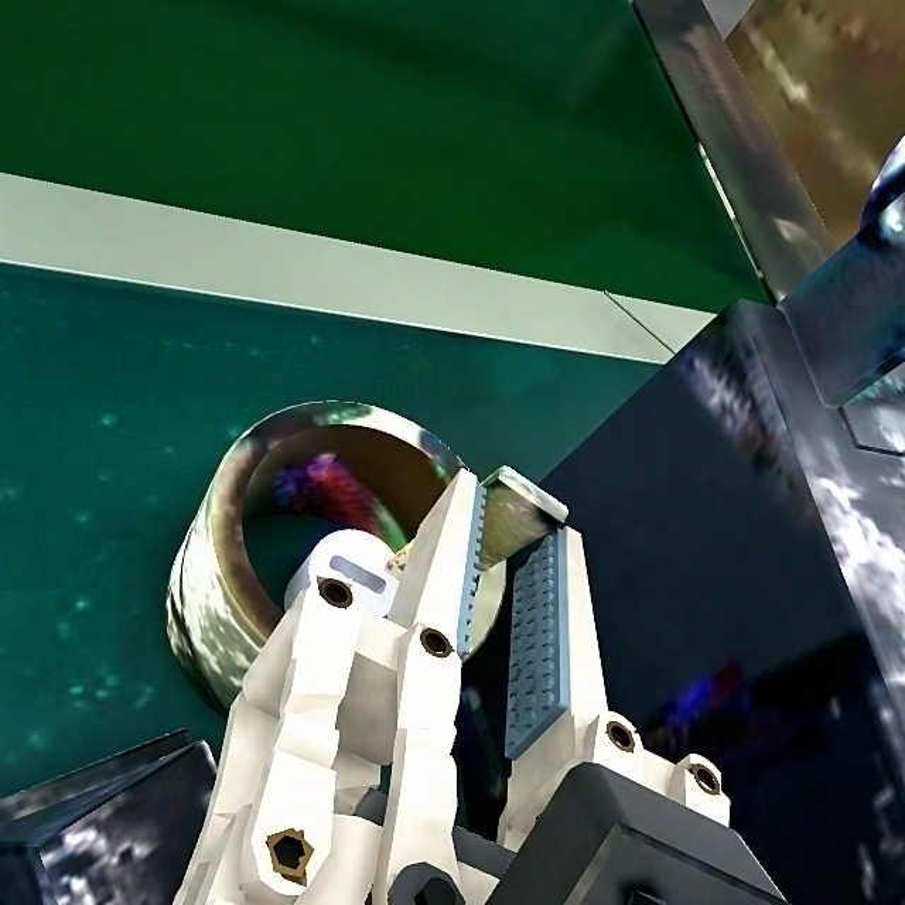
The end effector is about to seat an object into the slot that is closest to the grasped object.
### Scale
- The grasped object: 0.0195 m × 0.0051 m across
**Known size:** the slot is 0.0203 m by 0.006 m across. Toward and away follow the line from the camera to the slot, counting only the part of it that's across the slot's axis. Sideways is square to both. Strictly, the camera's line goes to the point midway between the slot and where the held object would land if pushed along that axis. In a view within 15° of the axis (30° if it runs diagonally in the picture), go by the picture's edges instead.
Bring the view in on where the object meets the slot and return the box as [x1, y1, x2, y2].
[290, 430, 590, 730]
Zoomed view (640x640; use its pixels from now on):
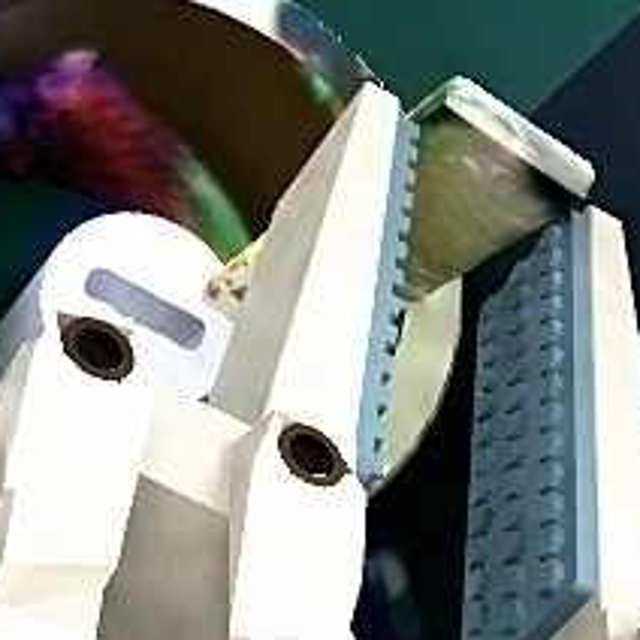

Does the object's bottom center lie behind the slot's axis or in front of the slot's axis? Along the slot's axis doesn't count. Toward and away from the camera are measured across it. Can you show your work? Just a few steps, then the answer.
Bottom at [258, 324], slot at [145, 308]
Gap along the axis ≈ 20.0 mm
Pushed straight in, it lands at [205, 376]
Its miss has a component of 6.7 px toward the viewer
Scale that way ≈ 5.69 px/mm
Offset = 6.7 / 5.69 = 1.2 mm
Answer: in front

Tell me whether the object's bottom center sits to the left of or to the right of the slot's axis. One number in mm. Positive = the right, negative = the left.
13.8

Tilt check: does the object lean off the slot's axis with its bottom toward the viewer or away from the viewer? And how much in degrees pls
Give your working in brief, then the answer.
Bottom at [258, 324]
50 mm back along its center line: [402, 221]
If it were straight, that would be at [420, 165]
The difference has a component of 49.7 px toward the viewer
At about 6.3 px/mm, that's 49.7 / 6.3 = 7.9 mm
Its upper end leans asin(7.9 / 50) = 9° that way, so its bottom points away from the viewer
Answer: away, 9 degrees

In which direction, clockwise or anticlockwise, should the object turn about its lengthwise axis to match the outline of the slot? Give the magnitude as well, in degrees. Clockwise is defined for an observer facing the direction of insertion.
anticlockwise, 5 degrees

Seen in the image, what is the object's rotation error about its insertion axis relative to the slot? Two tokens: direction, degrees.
clockwise 5

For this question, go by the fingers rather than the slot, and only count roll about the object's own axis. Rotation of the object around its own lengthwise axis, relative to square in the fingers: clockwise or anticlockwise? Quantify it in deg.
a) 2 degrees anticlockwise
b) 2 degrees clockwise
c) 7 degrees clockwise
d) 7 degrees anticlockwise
c

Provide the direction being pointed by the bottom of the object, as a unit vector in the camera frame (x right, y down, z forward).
[-0.39, 0.38, 0.84]
